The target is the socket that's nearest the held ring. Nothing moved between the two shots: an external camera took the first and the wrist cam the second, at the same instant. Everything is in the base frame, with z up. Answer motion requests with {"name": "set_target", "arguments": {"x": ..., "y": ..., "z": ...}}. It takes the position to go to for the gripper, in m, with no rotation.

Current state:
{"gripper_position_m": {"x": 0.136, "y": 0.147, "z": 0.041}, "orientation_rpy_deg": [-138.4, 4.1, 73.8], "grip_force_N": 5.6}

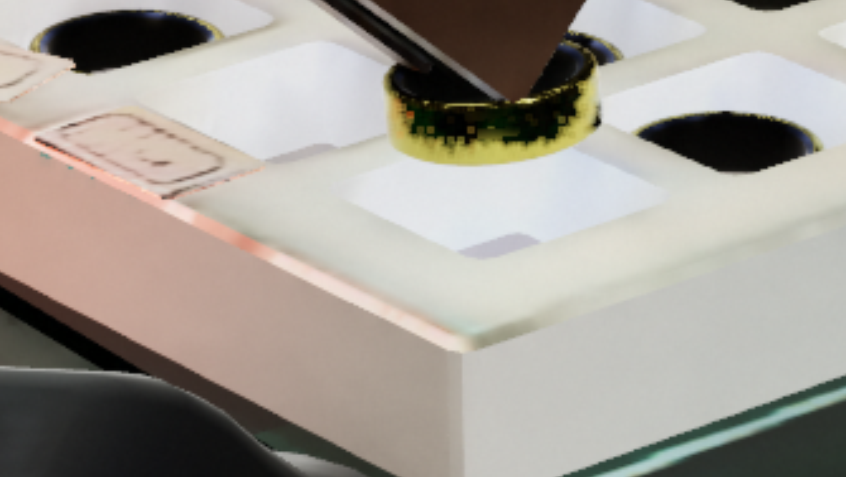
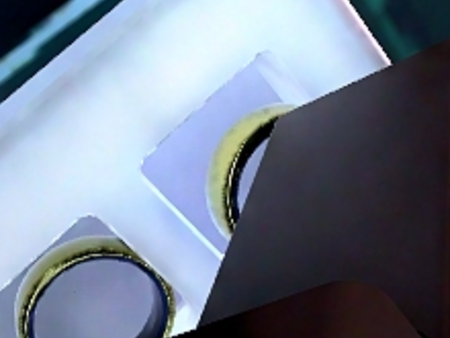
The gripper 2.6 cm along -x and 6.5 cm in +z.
{"name": "set_target", "arguments": {"x": 0.110, "y": 0.147, "z": 0.106}}
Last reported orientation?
[-138.4, 4.1, 73.8]
